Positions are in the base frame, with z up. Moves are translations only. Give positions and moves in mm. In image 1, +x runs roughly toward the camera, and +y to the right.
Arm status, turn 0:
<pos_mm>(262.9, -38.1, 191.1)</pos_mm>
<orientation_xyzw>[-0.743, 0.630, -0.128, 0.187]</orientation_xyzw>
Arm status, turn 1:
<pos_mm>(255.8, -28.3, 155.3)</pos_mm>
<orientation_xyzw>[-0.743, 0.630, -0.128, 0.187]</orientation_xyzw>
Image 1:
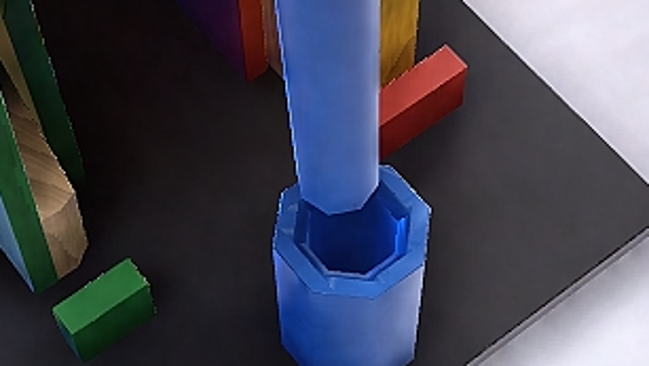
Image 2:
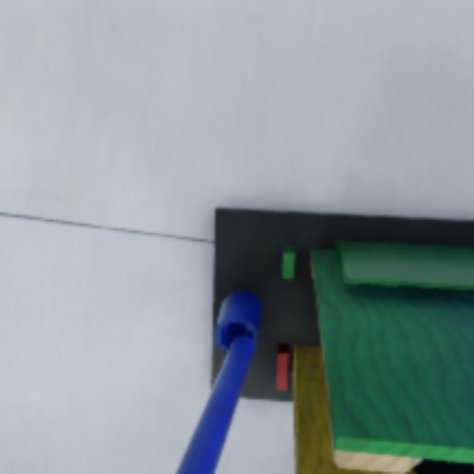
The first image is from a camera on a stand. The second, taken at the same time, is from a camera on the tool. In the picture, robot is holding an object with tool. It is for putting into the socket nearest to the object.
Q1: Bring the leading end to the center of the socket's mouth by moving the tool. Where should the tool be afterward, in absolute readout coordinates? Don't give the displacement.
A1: (259.1, -26.2, 151.7)
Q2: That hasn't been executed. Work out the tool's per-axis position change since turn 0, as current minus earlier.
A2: (-7.1, 9.8, -35.8)
